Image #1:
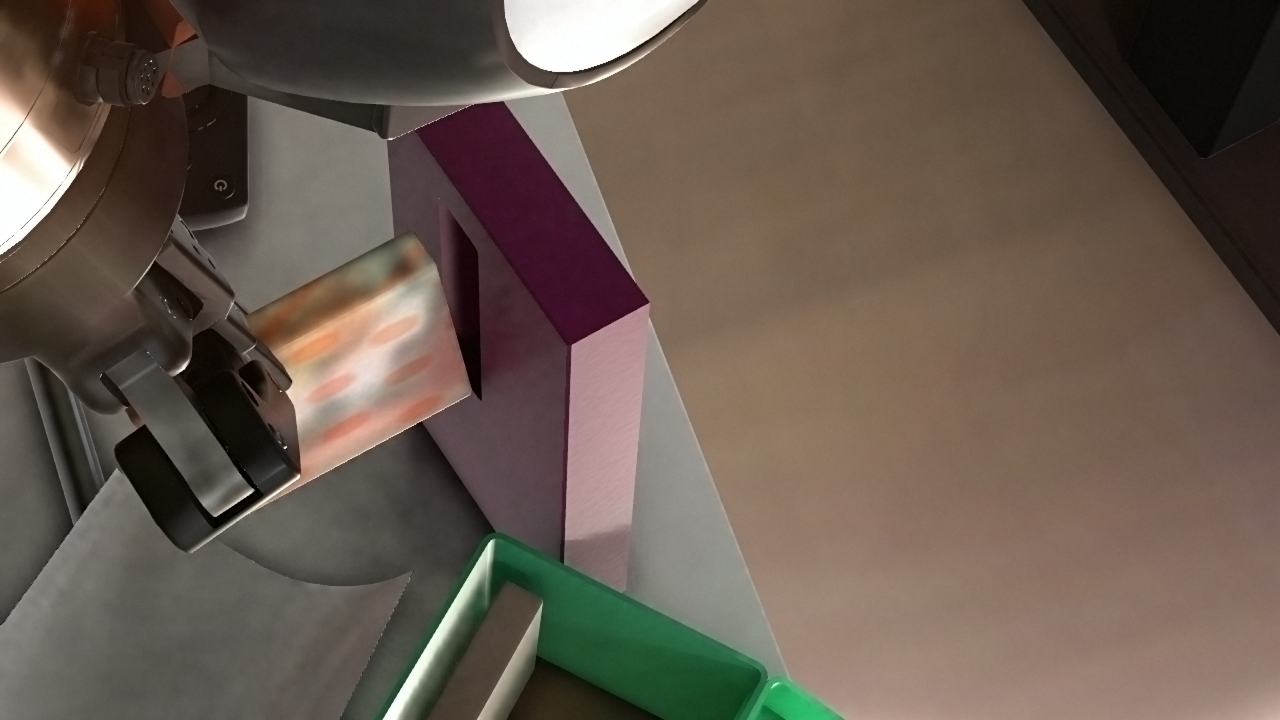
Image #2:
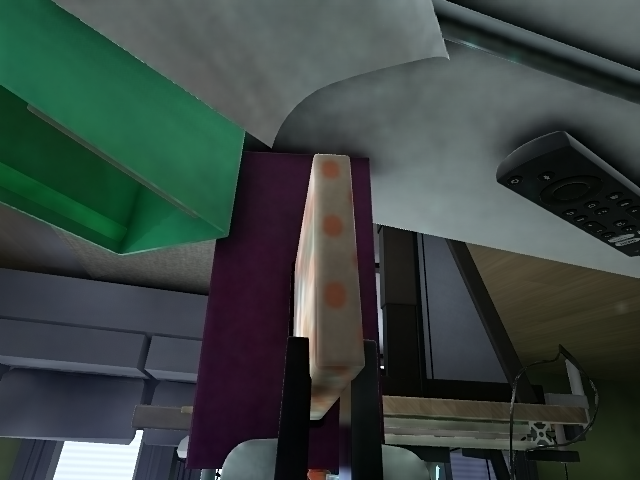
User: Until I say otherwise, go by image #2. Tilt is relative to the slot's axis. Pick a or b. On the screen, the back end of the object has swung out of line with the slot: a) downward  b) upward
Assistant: b
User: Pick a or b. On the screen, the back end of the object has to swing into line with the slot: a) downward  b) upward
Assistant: a
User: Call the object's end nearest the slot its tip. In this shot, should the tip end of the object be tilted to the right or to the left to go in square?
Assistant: It should be tilted to the right.
